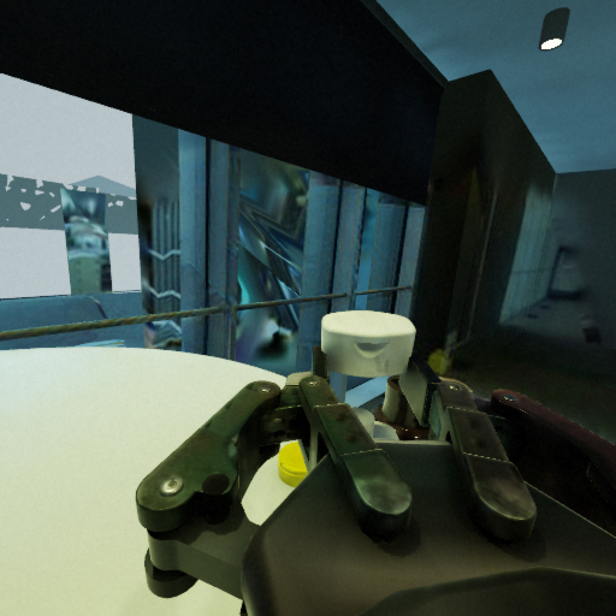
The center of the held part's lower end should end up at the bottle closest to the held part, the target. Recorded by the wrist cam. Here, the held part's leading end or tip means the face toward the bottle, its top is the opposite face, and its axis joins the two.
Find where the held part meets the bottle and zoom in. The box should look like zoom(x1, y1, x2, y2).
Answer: zoom(260, 260, 440, 440)
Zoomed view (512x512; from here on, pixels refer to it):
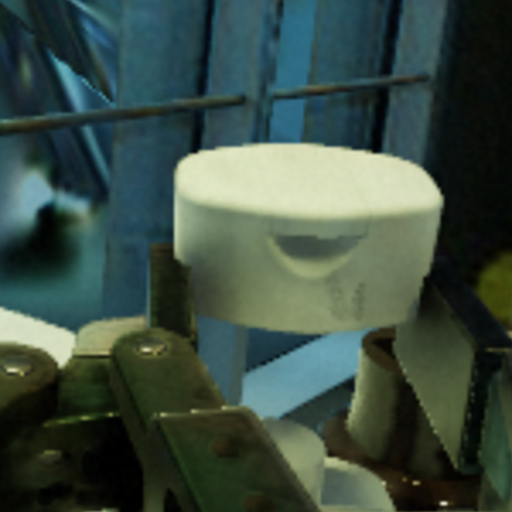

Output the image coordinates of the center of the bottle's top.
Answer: (279, 441)

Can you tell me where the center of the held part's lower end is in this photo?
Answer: (294, 286)

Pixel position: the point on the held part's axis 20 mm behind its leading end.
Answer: (304, 191)

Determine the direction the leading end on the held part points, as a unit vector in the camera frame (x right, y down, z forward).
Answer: [-0.02, 0.92, 0.38]

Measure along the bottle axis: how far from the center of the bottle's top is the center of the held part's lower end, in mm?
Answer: 32.0 mm

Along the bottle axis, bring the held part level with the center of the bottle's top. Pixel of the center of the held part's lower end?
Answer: (279, 440)

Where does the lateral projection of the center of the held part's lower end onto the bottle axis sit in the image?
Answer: (294, 287)

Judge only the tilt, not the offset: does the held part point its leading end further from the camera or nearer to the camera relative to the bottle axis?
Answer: further
